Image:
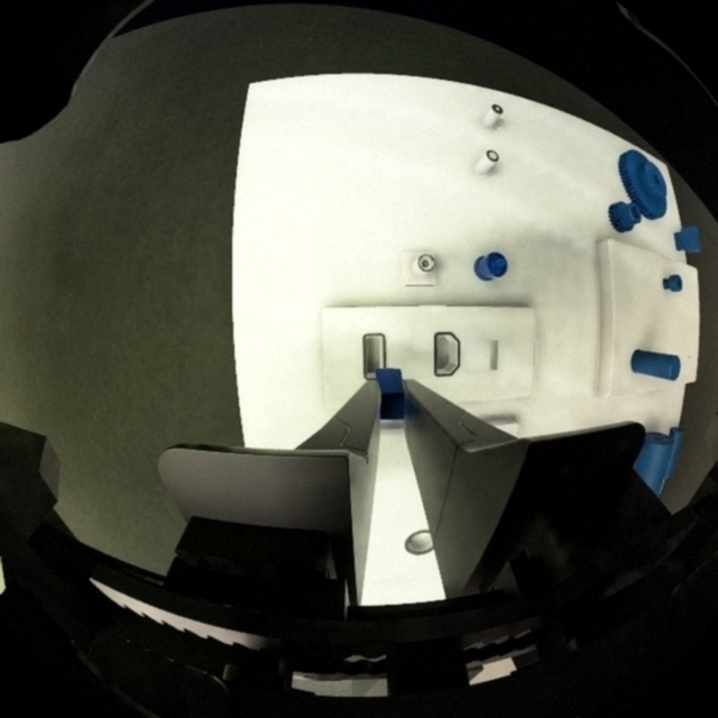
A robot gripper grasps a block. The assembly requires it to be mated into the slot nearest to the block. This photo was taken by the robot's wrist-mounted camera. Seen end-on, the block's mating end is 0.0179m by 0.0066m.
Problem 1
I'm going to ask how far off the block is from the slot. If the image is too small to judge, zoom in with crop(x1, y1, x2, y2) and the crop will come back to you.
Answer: crop(300, 300, 440, 440)
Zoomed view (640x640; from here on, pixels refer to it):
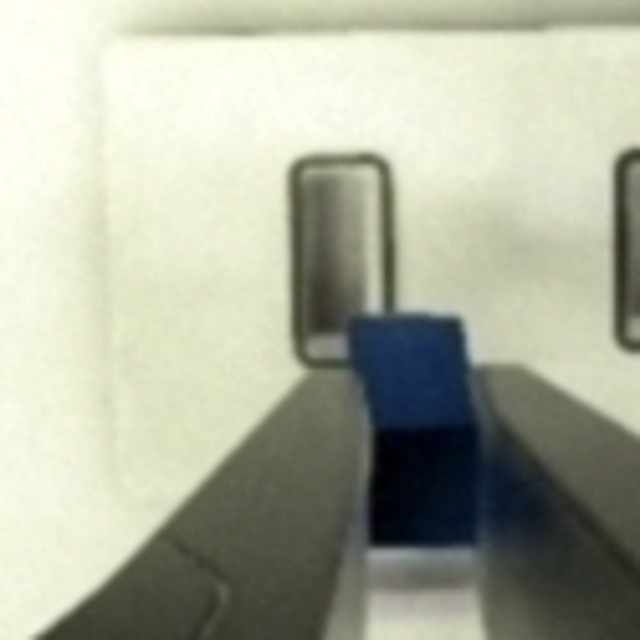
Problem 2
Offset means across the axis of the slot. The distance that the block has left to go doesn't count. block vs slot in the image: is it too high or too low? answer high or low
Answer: low
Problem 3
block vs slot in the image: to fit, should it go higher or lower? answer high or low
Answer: high
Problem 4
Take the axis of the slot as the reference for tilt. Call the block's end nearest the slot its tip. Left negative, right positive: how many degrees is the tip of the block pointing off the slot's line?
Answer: 2.7°
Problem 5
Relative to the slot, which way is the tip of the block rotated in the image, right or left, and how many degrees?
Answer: Right, 2.7 degrees
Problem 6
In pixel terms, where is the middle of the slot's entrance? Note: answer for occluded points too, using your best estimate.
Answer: (342, 262)
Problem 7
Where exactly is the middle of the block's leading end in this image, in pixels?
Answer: (395, 408)
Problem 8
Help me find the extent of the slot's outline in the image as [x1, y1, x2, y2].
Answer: [304, 170, 379, 353]
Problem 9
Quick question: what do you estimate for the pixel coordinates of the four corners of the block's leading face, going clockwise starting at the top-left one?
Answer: (359, 313), (430, 312), (430, 499), (360, 501)
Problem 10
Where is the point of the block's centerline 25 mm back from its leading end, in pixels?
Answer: (419, 485)
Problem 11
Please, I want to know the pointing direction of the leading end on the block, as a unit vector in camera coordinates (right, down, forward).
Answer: [0.02, -0.14, 0.99]
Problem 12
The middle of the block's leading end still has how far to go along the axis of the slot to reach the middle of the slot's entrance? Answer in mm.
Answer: Can't tell exactly from nearly end-on: probably 12 to 27 mm. A side view would settle it.
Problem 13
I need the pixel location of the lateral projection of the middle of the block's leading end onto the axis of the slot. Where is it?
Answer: (362, 290)
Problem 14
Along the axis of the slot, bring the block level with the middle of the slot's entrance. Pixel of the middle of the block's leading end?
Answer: (370, 363)
